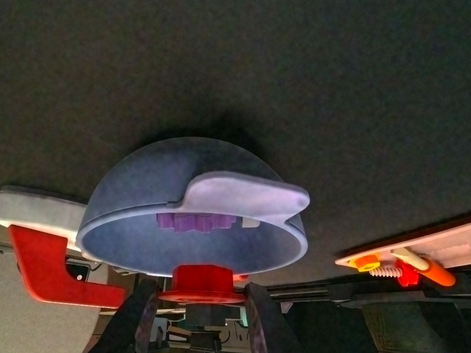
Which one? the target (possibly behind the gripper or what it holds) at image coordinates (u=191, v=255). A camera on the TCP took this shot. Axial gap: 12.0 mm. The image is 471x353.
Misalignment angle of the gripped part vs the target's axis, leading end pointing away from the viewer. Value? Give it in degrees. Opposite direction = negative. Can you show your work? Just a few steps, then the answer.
If it were straight, the gripped part would be seen about 79° from end-on
It's seen about 80° from end-on
Its tail end leans 80 - 79 = 1° away from the viewer, so its leading end points toward the viewer
So: -1

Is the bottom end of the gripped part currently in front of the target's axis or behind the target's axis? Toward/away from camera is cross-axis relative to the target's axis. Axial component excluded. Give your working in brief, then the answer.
Leading end at (202, 270), target at (191, 255)
Gap along the axis ≈ 12.0 mm
Pushed straight in, it lands at (202, 243)
Its miss has a component of 12.3 px toward the viewer
Scale that way ≈ 0.55 px/mm
Offset = 12.3 / 0.55 = 22.4 mm
So: In front

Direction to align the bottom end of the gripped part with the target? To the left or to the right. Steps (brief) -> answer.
Leading end at (202, 270), target at (191, 255)
Gap along the axis ≈ 12.0 mm
Pushed straight in, it lands at (202, 243)
Its miss has a component of 10.2 px to the right
Scale that way ≈ 1.95 px/mm
Offset = 10.2 / 1.95 = 5.2 mm
So: Left
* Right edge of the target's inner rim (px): (294, 258)
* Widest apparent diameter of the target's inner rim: 217 px
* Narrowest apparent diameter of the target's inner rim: 62 px
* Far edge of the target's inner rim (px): (192, 275)
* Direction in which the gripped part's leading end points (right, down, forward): [0.03, -0.87, 0.49]
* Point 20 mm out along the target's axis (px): (190, 295)
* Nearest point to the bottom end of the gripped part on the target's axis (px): (190, 278)
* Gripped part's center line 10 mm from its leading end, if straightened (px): (201, 294)
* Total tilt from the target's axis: 1 degree
